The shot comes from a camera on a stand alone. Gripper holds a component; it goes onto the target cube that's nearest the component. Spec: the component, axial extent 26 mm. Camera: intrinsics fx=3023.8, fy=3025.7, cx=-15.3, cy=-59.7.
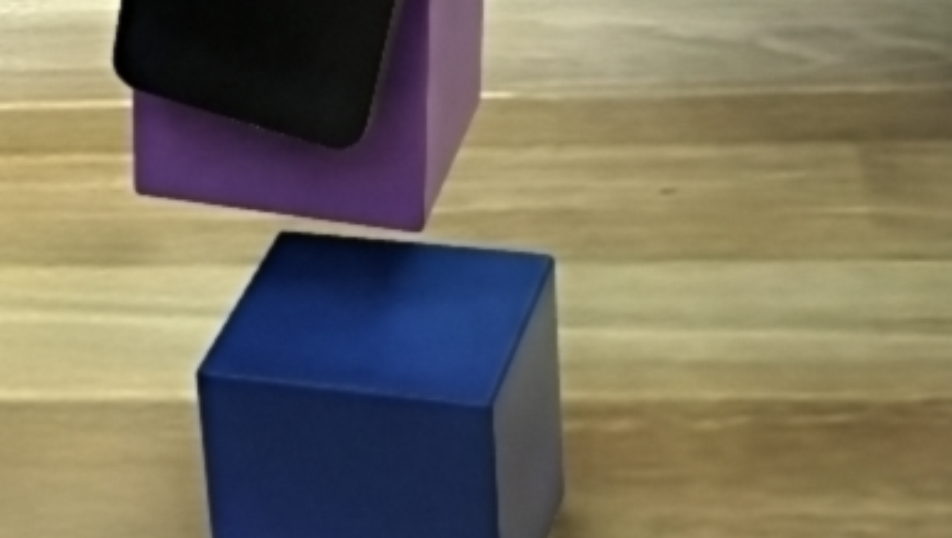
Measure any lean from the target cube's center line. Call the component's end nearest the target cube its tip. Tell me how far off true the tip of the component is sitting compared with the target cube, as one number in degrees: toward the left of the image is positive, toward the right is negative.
4°

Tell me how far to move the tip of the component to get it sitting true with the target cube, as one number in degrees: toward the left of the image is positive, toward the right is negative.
-4°

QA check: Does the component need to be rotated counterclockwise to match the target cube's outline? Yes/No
No

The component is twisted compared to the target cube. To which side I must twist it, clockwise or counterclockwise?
Clockwise

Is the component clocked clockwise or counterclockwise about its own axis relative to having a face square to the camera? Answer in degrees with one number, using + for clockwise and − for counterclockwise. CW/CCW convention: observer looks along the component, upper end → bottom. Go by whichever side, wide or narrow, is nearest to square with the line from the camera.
14

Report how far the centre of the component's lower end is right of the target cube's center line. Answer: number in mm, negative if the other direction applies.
-5

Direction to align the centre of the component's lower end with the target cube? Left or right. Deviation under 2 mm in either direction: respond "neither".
right

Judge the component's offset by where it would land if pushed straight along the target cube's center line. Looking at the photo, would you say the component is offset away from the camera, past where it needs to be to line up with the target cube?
Yes

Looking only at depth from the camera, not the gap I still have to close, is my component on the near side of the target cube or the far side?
It's on the far side.
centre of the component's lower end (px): (311,149)
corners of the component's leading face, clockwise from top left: (211,70), (481,103), (422,236), (132,196)
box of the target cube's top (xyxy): [190, 226, 558, 404]
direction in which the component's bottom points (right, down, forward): [0.04, 0.91, 0.40]
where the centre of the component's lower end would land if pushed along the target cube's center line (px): (318,246)
